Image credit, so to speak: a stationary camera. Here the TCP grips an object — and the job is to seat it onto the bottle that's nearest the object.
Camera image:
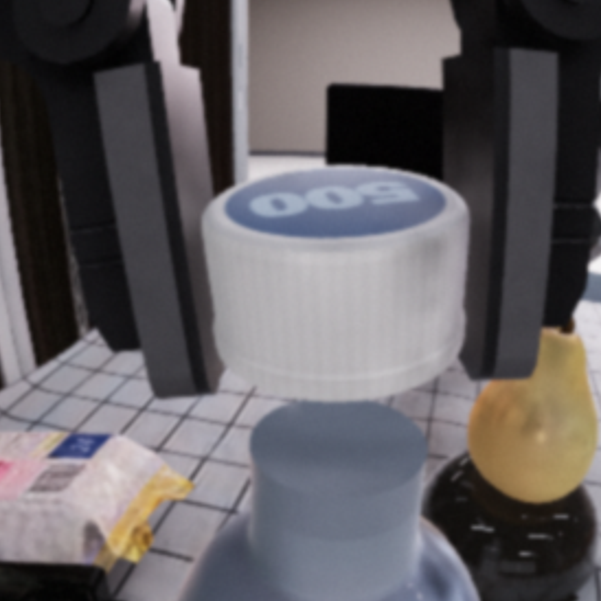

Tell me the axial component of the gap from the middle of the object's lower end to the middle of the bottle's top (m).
0.0171

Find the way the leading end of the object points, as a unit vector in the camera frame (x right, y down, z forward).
[0.06, 0.78, 0.62]

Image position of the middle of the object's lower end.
(339, 326)

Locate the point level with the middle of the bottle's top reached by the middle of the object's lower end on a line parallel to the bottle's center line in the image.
(334, 439)

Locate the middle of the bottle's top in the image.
(338, 440)

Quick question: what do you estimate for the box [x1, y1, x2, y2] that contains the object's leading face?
[215, 273, 462, 403]

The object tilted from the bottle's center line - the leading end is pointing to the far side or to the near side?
Far side

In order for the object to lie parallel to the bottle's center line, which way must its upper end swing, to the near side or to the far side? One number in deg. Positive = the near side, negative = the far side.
-8

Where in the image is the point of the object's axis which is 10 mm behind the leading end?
(336, 254)

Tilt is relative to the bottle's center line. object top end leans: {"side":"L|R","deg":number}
{"side":"L","deg":3}

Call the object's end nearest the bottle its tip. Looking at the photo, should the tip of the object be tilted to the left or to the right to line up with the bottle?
To the left.

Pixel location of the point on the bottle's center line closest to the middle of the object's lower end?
(343, 327)

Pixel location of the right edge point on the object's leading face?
(462, 327)

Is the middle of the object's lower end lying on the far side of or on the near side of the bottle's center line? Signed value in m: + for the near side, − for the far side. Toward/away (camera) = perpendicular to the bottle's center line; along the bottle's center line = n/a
-0.0003
